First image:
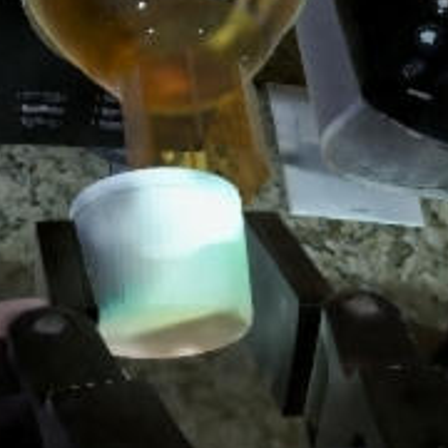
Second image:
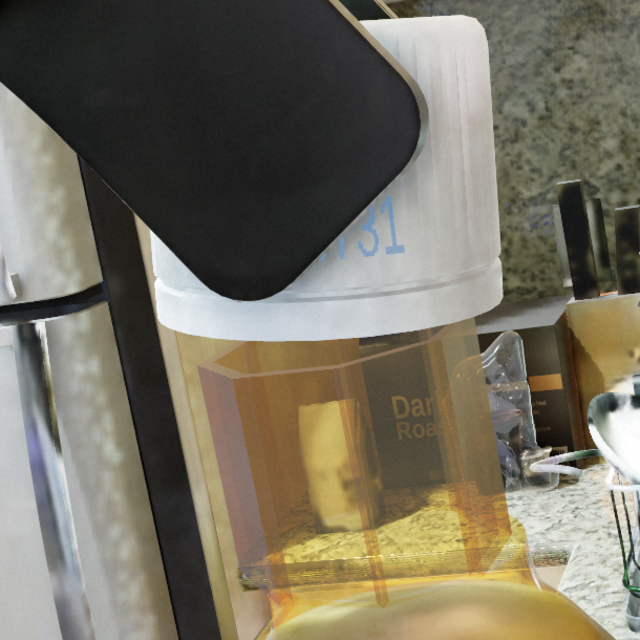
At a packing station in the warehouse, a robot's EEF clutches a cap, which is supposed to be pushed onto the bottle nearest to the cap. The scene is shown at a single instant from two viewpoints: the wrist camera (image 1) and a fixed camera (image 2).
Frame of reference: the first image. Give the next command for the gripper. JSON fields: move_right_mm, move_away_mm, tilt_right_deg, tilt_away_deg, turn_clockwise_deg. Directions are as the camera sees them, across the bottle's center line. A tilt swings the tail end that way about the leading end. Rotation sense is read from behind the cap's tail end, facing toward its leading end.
{"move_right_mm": 9.0, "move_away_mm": 0.1, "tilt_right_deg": 2, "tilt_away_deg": -6, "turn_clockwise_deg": 0}
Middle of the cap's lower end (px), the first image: (154, 207)
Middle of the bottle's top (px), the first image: (200, 180)
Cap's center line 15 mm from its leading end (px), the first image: (159, 283)
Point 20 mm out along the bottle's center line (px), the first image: (212, 275)
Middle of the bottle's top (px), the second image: (335, 338)
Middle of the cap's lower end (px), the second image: (330, 304)
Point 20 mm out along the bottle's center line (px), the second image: (296, 131)
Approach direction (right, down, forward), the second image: [0.17, 0.97, 0.17]
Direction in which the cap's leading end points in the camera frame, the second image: [0.06, 0.98, 0.19]
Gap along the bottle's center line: 4.7 mm
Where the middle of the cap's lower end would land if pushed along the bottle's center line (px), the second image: (340, 355)
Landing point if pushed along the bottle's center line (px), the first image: (152, 186)

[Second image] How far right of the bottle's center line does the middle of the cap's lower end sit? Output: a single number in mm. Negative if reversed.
0.2

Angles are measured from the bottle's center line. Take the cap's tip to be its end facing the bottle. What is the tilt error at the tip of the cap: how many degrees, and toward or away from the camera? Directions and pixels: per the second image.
2° away from the camera

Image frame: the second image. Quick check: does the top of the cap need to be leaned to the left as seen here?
Yes.
